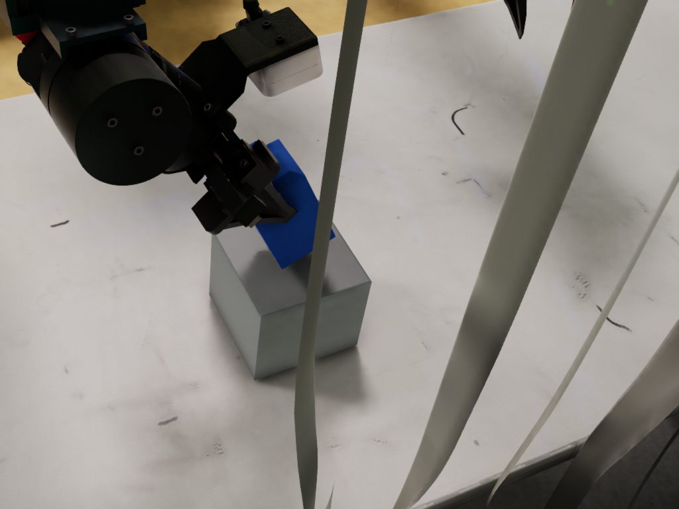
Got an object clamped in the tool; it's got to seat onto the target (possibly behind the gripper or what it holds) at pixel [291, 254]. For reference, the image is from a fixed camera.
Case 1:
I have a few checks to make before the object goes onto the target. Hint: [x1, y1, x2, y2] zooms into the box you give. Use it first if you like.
[150, 130, 450, 430]
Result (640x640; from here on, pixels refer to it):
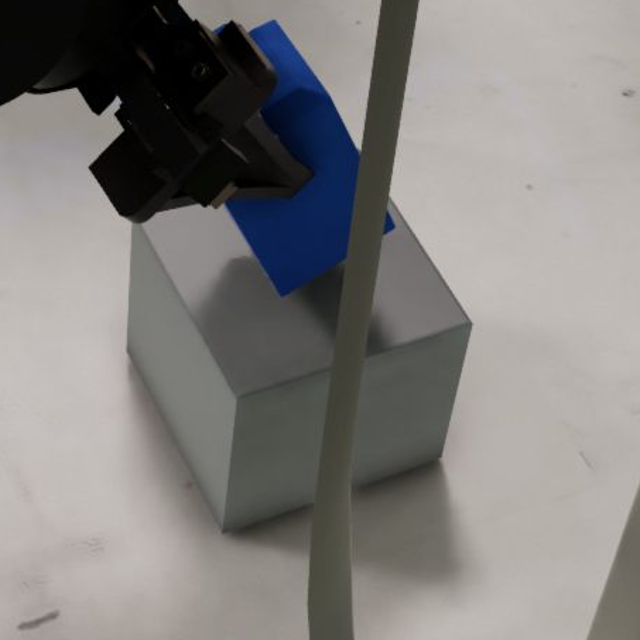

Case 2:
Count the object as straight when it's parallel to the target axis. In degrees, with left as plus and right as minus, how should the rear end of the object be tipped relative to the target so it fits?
-24°

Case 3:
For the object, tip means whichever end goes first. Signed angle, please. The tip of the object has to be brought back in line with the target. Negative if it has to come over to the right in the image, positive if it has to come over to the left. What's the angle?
24°

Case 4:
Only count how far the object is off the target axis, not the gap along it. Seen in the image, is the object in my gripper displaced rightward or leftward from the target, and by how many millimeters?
Rightward, 1.7 mm

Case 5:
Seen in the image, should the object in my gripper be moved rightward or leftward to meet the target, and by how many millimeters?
Leftward, 1.7 mm

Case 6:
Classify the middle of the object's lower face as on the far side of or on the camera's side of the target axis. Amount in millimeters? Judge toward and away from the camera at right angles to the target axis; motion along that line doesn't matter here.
camera's side, 0.4 mm

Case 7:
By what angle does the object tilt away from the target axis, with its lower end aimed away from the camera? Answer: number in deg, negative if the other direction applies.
6

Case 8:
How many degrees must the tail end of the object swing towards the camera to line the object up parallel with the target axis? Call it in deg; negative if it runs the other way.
-6

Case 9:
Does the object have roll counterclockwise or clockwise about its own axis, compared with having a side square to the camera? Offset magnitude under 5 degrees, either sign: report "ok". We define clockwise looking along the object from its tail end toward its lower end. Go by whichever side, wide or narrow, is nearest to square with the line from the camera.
ok
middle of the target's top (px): [301, 265]
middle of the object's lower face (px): [312, 222]
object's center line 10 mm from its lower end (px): [302, 205]
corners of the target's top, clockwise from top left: [131, 209], [358, 145], [474, 322], [236, 399]
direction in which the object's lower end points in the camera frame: [0.29, 0.57, 0.76]
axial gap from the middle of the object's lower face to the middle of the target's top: 23.5 mm
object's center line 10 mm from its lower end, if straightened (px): [314, 202]
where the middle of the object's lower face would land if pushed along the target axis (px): [305, 267]
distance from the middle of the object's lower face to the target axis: 1.8 mm
